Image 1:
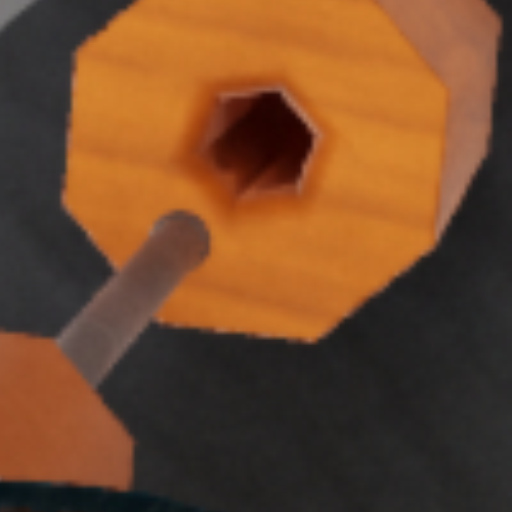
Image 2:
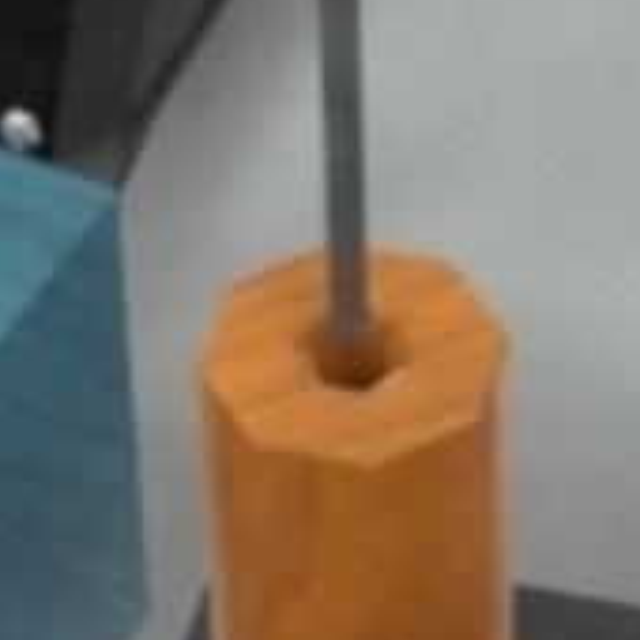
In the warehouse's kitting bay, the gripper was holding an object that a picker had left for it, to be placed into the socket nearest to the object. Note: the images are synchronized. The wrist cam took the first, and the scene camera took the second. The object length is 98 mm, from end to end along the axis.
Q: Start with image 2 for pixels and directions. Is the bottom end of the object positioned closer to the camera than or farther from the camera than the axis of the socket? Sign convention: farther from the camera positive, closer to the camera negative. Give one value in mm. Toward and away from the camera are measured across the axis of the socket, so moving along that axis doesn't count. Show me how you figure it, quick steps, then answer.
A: Leading end at (349, 334), socket at (352, 348)
Gap along the axis ≈ 6.9 mm
Pushed straight in, it lands at (351, 398)
Its miss has a component of 49.9 px closer to the camera
Scale that way ≈ 9.79 px/mm
Offset = 49.9 / 9.79 = 5.1 mm
Answer: -5.1
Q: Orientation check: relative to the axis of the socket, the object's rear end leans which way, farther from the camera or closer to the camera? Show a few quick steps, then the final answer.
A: Leading end at (349, 334)
30 mm back along its center line: (341, 62)
If it were straight, that would be at (338, 34)
The difference has a component of 27.3 px closer to the camera
At about 9.84 px/mm, that's 27.3 / 9.84 = 2.8 mm
Its rear end leans asin(2.8 / 30) = 5° that way, so its leading end points farther from the camera
Answer: closer
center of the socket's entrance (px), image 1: (253, 147)
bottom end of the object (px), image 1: (186, 234)
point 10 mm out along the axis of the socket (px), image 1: (230, 170)
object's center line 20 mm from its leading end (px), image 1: (112, 321)
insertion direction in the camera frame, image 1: [0.15, -0.11, 0.98]
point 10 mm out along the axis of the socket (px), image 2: (349, 254)
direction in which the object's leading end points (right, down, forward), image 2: [0.01, 0.69, 0.72]
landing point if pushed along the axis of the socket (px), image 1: (203, 217)
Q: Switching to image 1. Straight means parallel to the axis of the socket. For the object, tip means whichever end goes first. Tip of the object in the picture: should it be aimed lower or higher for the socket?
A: lower
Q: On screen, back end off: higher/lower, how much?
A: Lower, 5°
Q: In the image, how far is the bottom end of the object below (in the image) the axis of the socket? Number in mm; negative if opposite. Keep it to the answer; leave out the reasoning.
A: 4.1
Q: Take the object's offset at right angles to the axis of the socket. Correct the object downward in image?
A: No
